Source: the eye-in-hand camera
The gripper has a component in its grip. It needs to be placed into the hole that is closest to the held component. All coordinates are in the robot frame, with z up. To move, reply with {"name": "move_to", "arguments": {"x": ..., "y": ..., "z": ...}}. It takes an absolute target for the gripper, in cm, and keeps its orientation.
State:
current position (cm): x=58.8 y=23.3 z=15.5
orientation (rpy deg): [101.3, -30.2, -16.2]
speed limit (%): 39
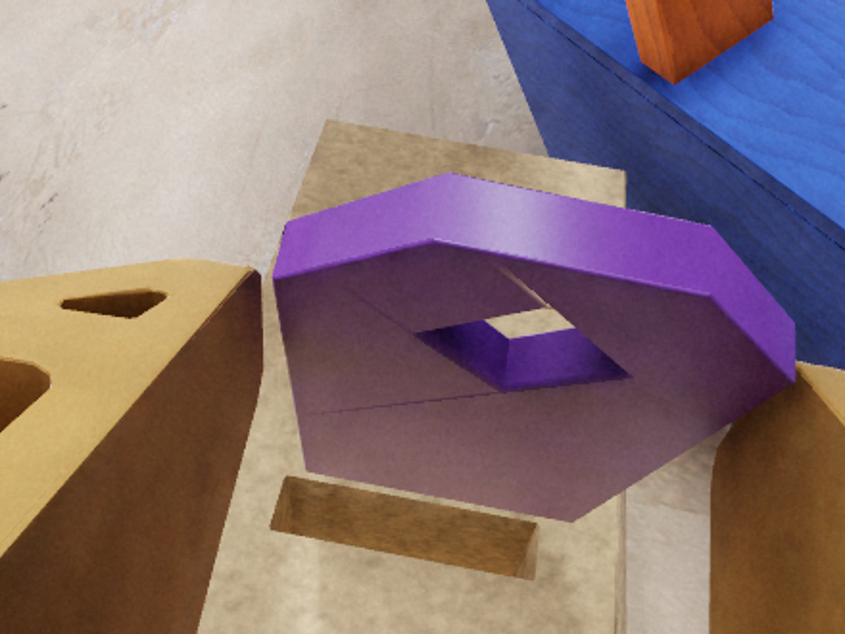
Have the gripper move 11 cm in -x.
{"name": "move_to", "arguments": {"x": 47.8, "y": 23.3, "z": 15.5}}
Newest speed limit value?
39%
